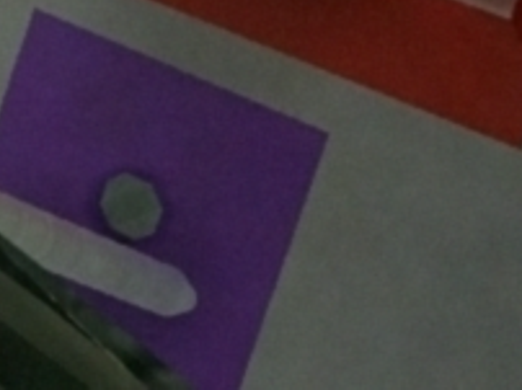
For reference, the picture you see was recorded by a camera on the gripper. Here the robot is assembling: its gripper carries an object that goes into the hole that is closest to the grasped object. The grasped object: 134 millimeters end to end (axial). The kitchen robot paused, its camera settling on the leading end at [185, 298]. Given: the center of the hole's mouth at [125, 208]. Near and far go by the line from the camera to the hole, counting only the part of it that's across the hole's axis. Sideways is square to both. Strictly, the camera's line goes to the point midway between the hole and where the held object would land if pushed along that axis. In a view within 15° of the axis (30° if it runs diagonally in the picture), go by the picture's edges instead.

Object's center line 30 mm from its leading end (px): [38, 237]
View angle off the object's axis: 28°
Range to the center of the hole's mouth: 21.2 cm
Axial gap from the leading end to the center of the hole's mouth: 5.5 mm
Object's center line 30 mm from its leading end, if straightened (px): [104, 347]
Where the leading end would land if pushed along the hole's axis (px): [197, 290]
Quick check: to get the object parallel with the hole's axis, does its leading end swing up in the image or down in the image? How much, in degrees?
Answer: Up, 21°
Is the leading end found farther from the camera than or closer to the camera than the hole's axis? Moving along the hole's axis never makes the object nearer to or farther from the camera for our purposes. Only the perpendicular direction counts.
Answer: Closer
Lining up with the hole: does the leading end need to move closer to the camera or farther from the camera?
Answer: Farther
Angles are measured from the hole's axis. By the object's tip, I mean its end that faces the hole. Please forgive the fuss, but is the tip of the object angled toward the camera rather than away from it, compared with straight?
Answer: Yes
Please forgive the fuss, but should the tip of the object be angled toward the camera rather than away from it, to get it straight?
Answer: No
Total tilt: 22°
